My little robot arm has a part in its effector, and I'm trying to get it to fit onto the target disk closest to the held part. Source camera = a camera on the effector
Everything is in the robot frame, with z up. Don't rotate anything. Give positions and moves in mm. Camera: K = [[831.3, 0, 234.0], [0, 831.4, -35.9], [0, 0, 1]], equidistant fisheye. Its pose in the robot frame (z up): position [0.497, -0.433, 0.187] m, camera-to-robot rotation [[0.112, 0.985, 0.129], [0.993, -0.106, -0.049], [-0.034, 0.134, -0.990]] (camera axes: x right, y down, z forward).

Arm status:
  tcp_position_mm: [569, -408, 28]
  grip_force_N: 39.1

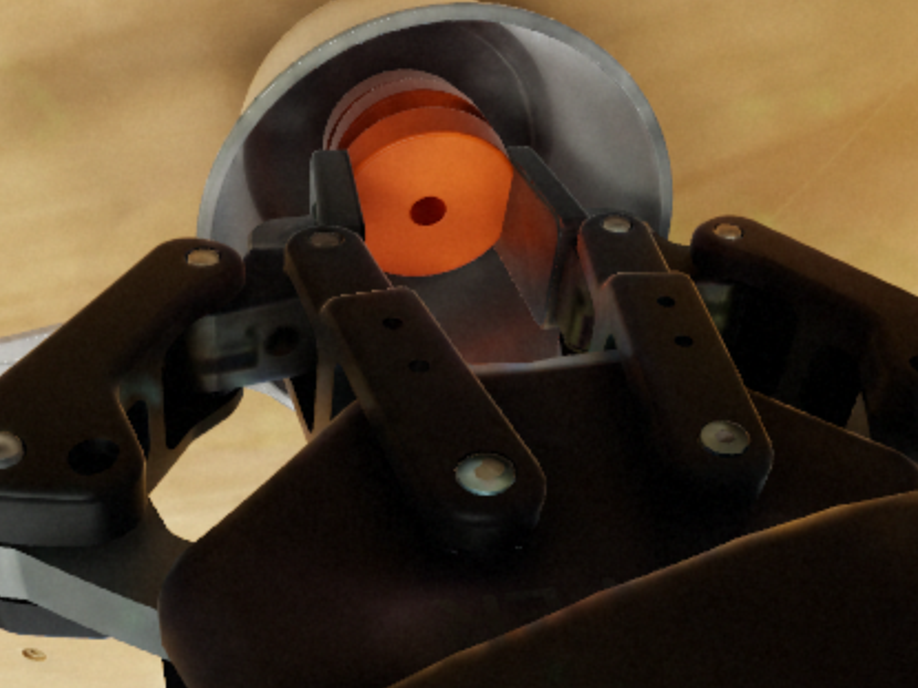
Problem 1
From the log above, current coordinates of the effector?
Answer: [569, -408, 28]
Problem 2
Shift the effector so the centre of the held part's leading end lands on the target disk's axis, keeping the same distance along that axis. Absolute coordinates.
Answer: [569, -408, 28]
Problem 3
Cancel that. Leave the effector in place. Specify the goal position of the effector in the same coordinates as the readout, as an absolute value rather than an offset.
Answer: [569, -408, 28]
